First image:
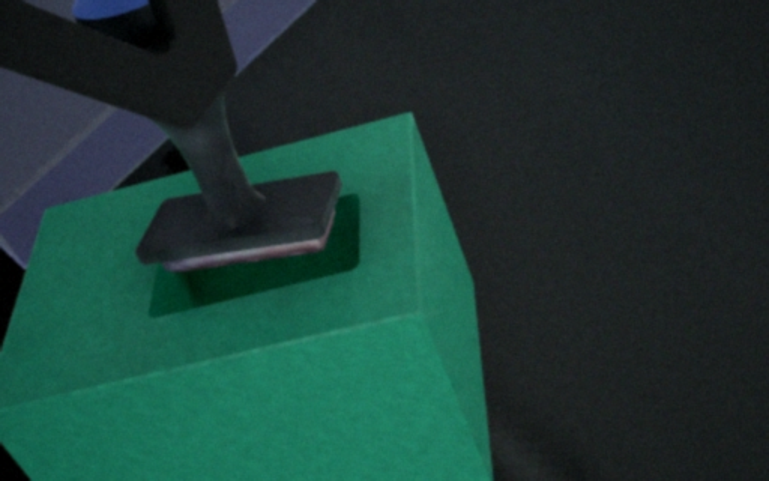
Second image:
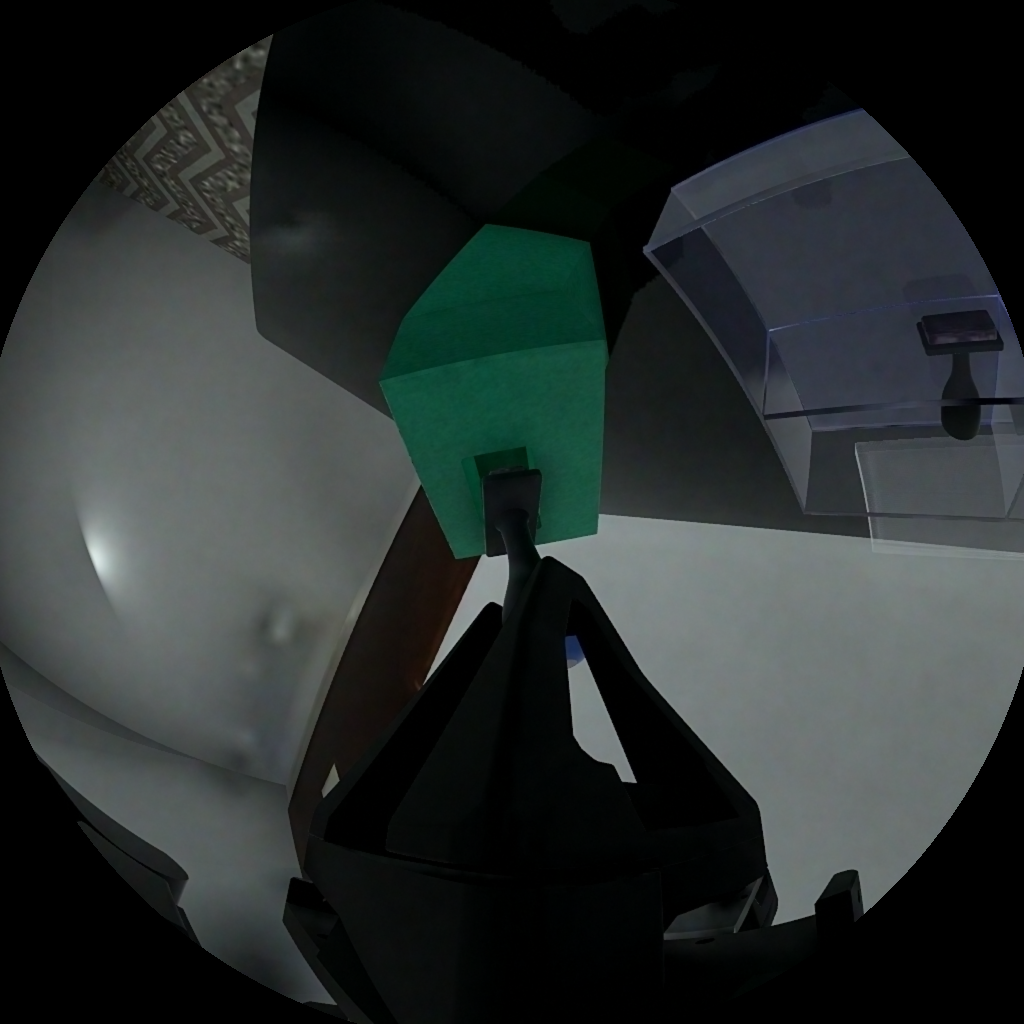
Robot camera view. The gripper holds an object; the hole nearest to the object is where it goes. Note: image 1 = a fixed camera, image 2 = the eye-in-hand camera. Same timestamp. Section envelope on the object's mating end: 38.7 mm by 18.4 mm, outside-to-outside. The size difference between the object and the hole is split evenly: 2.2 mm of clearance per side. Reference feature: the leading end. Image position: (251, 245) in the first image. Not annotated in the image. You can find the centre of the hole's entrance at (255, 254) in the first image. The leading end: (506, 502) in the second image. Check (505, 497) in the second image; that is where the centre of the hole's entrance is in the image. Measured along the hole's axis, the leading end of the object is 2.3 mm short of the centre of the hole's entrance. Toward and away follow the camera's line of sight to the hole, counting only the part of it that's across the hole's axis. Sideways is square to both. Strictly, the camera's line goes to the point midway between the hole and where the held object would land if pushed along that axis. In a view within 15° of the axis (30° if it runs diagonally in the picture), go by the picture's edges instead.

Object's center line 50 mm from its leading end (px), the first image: (148, 18)
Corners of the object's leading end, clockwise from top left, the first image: (185, 238), (338, 214), (324, 253), (165, 276)
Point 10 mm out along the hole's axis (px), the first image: (236, 217)
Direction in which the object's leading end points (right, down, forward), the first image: [0.30, 0.79, 0.54]
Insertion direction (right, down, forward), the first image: [0.30, 0.72, 0.63]
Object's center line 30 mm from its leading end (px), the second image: (528, 574)
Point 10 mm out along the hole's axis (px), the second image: (508, 519)
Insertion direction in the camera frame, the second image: [-0.12, -0.75, 0.65]
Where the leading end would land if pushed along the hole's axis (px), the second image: (505, 497)
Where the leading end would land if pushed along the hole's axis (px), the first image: (256, 254)
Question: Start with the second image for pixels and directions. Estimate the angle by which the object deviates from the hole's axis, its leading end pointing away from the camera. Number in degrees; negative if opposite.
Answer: 0
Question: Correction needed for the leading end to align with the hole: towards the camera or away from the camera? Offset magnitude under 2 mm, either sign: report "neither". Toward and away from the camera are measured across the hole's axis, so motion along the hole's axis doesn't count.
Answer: neither
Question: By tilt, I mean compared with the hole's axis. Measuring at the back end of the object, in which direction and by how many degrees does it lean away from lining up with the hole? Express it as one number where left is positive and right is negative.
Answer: -6°
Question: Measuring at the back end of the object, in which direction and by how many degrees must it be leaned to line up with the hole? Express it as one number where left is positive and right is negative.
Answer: +6°
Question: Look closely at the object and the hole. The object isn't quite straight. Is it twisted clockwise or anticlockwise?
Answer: clockwise
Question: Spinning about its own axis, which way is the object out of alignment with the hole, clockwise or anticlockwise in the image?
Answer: It's out clockwise.
